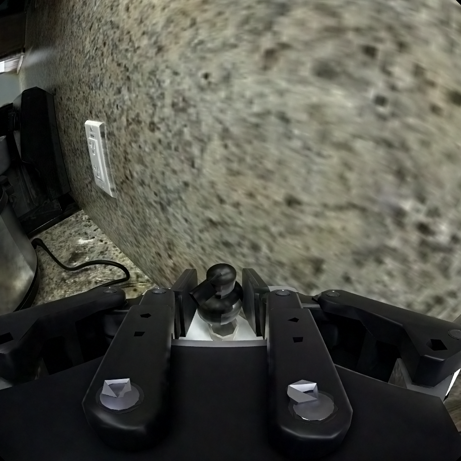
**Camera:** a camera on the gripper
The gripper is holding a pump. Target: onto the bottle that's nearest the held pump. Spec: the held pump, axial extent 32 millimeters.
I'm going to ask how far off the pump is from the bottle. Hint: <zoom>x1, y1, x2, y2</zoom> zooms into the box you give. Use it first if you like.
<zoom>170, 270, 270, 370</zoom>
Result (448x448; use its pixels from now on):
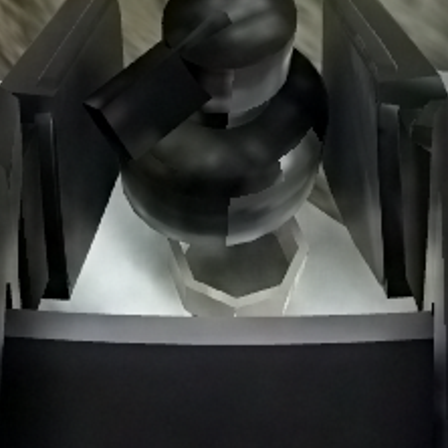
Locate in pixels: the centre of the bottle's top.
(238, 244)
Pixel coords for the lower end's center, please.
(219, 164)
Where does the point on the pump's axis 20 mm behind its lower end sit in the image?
(225, 74)
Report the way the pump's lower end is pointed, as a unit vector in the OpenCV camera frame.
[-0.07, 0.77, 0.64]
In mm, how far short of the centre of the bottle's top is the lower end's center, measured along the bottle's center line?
19.1 mm
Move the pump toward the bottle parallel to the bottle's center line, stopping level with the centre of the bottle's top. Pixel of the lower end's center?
(213, 231)
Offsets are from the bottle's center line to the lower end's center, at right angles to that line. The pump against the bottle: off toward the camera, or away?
away
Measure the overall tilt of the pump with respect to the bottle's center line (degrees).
1
